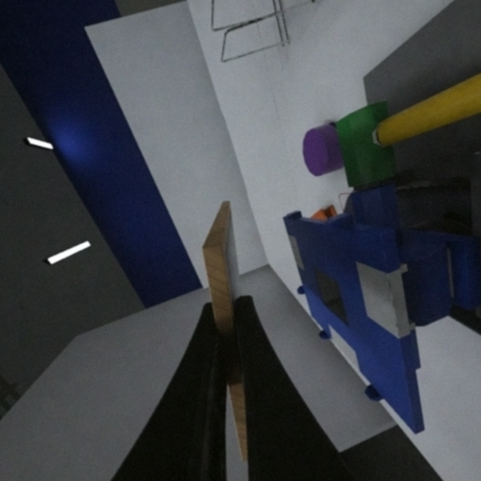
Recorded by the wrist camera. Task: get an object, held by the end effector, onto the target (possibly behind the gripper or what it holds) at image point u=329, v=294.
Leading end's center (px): (238, 296)
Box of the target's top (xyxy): [281, 216, 416, 437]
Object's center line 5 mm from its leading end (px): (231, 297)
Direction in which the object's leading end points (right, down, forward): [0.99, -0.11, 0.02]
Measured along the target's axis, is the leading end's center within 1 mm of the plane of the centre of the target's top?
No
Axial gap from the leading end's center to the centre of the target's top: 60 mm
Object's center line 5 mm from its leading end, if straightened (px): (231, 299)
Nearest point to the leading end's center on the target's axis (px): (251, 327)
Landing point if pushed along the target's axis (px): (322, 263)
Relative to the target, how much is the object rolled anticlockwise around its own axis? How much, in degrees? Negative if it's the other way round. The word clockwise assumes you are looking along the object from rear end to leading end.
-7
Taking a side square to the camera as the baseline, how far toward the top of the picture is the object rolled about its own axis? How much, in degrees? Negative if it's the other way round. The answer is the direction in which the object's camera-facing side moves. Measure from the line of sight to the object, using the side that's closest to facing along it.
-34
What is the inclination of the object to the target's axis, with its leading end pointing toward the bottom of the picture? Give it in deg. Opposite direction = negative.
+14
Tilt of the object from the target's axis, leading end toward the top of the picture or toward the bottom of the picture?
Down
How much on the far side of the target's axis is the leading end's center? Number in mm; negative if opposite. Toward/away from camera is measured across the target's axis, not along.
-16
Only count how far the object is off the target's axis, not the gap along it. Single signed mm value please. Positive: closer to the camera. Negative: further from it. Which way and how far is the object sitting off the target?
16
